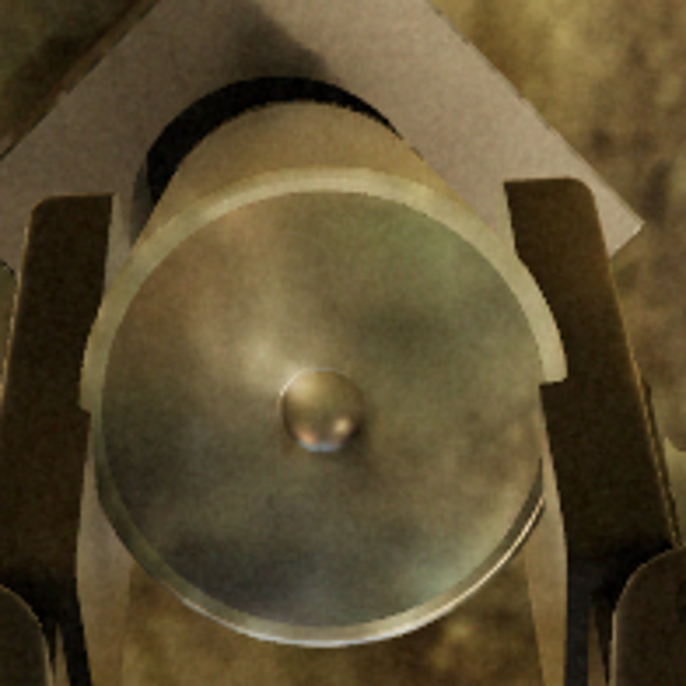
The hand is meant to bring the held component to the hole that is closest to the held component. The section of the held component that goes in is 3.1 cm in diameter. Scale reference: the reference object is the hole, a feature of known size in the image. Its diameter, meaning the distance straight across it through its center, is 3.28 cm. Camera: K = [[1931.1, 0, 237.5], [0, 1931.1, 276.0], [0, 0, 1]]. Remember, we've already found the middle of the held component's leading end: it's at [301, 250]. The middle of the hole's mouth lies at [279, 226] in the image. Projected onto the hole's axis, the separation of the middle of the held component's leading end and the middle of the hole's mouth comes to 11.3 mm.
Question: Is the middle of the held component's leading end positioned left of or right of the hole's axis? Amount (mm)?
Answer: 2 mm right

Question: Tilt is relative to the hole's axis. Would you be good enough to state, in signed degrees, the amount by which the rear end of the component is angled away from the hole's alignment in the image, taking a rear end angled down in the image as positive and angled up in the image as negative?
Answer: -5°
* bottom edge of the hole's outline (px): [278, 371]
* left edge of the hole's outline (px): [128, 226]
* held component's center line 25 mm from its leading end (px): [305, 284]
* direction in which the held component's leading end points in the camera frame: [0.02, -0.14, 0.99]
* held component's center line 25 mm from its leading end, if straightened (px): [309, 310]
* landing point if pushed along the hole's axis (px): [299, 228]
